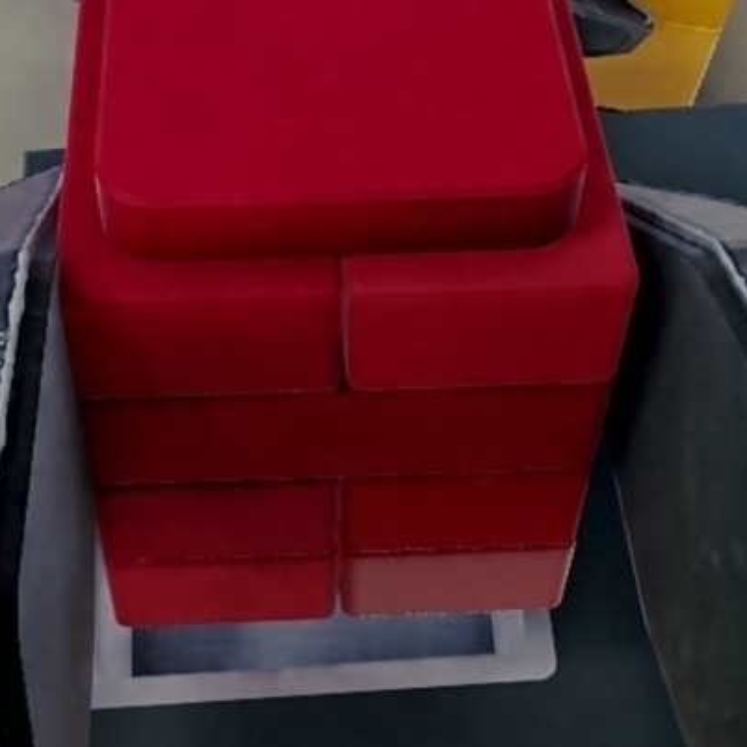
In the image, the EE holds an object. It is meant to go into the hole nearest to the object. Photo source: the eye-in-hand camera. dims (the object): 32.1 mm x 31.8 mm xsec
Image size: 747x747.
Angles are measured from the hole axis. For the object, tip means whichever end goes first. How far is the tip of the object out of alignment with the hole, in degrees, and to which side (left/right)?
1.8 degrees, left

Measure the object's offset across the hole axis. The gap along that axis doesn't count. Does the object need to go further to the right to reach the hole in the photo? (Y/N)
N

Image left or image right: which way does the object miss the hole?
Image right

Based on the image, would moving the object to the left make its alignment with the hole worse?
No

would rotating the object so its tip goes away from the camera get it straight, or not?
yes

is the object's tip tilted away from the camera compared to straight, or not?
no

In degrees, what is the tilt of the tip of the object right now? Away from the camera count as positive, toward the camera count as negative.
-14.7°
